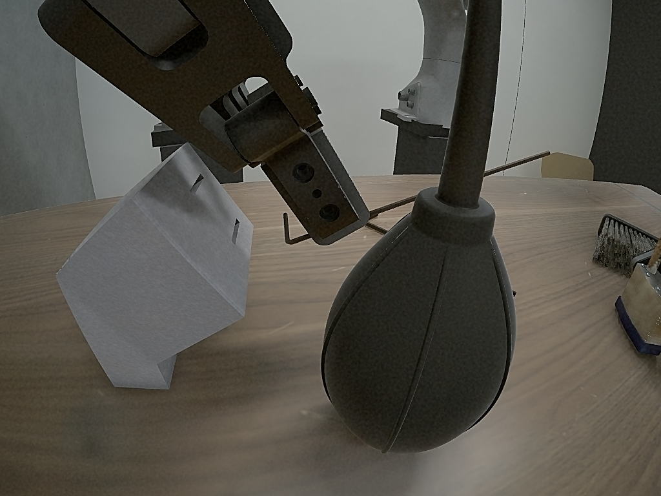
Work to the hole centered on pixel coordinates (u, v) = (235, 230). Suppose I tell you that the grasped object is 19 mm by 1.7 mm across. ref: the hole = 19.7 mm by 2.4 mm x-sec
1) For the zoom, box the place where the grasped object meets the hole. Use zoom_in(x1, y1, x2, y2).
zoom_in(150, 80, 420, 350)
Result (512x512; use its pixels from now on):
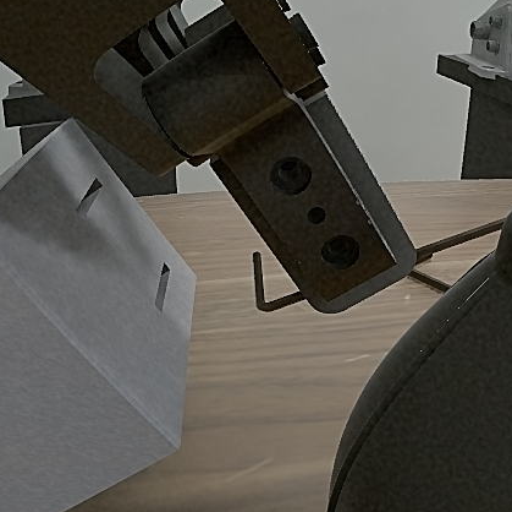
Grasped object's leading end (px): (252, 284)
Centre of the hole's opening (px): (162, 286)
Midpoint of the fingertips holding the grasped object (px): (348, 246)
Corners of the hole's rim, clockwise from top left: (163, 262), (170, 269), (161, 313), (154, 305)
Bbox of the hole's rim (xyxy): [154, 262, 170, 313]
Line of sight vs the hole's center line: 69°
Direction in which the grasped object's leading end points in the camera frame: [-0.94, 0.34, 0.06]
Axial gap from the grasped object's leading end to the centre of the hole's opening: 17.8 mm
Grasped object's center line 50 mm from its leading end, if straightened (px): (462, 160)
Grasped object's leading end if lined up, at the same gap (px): (229, 243)
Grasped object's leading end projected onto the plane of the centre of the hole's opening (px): (185, 325)
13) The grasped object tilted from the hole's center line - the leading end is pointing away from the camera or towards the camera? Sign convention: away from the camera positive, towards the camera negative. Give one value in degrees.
-3
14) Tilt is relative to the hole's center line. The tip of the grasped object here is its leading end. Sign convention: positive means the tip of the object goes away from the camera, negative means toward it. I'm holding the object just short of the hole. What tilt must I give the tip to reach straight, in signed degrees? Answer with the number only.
3
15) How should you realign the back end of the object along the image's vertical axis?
Tilt it up
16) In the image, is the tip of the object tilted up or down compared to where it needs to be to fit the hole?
up
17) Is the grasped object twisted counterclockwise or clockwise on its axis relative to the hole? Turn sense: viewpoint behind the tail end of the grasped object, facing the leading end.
Counterclockwise
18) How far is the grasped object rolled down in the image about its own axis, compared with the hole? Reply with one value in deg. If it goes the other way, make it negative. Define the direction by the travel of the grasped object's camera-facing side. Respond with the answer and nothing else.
11
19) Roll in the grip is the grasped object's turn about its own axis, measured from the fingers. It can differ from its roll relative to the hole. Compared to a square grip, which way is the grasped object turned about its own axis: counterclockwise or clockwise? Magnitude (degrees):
Counterclockwise, 10°
